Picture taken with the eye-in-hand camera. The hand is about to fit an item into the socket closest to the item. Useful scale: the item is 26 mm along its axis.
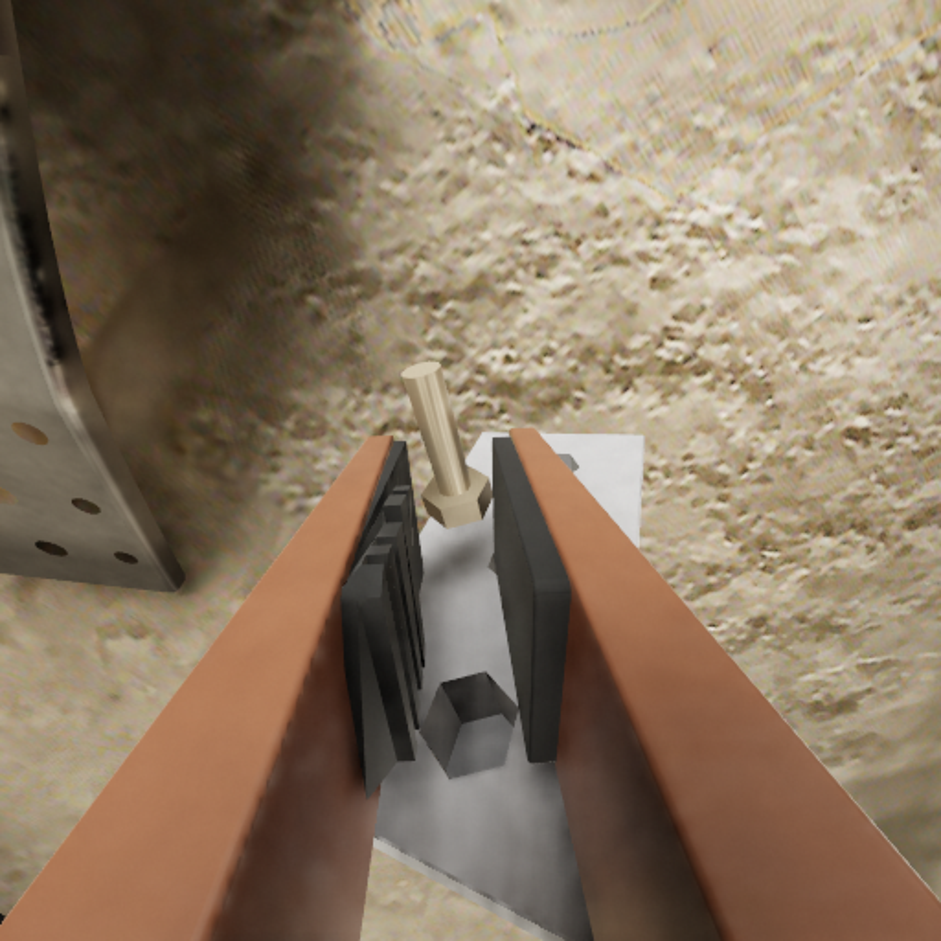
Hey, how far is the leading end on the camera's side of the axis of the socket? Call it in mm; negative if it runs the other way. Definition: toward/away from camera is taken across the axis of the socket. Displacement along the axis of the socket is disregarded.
-1.7

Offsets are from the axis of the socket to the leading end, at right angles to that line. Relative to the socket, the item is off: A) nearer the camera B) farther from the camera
B

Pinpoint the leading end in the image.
(460, 505)

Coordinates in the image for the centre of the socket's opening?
(523, 557)

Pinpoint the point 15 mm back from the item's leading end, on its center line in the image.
(439, 434)

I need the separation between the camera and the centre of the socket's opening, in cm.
8.1 cm

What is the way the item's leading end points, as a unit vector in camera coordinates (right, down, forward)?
[0.21, 0.80, 0.56]

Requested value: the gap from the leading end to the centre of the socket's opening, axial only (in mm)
15.9

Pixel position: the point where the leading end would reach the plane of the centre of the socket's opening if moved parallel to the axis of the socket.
(477, 562)
